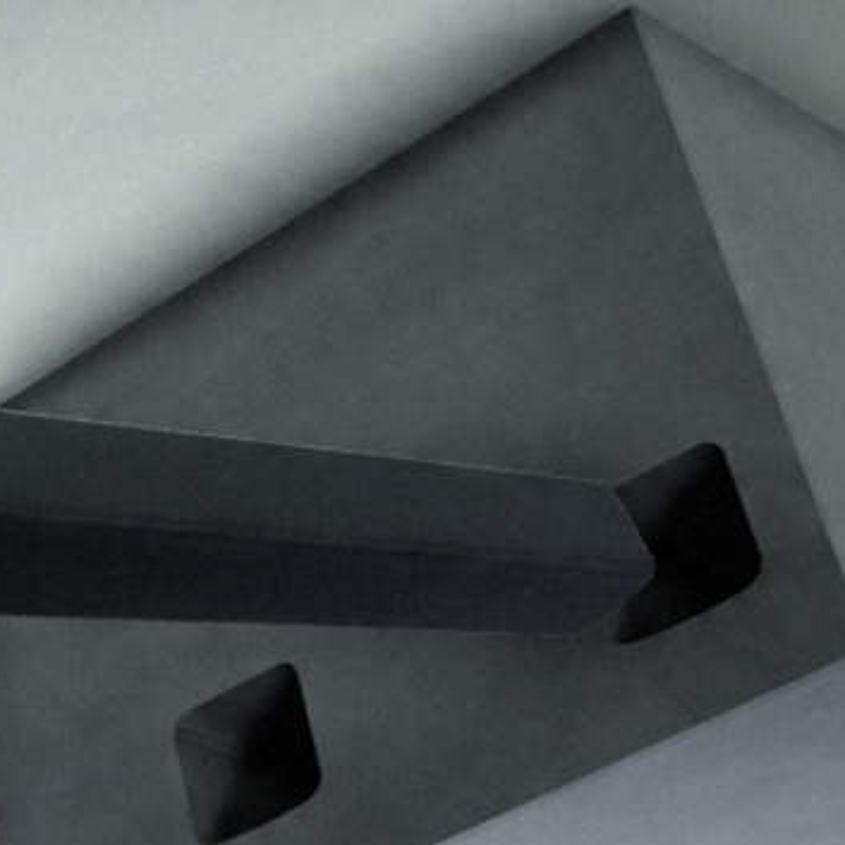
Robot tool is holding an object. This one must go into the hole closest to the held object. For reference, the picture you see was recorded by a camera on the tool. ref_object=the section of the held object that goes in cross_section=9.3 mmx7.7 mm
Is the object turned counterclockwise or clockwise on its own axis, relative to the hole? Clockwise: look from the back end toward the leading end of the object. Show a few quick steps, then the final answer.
Across its leading end, its midline runs from [562, 511] to [619, 611]
Matched to the hole, that would run from [567, 507] to [614, 614]
So it's rolled about 7° counterclockwise
Final answer: counterclockwise

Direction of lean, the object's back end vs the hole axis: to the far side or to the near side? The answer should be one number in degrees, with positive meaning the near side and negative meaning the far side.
6

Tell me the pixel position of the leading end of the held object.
[590, 560]

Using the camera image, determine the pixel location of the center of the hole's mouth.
[664, 545]

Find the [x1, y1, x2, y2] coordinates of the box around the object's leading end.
[516, 475, 668, 645]

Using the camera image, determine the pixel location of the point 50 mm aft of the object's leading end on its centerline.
[68, 520]

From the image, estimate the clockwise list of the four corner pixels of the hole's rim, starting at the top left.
[567, 513], [717, 434], [769, 580], [612, 656]

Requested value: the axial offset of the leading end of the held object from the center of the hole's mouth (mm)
6.3 mm

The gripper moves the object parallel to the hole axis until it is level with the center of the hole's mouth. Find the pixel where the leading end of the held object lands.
[646, 584]

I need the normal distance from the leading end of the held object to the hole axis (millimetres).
2.9 mm
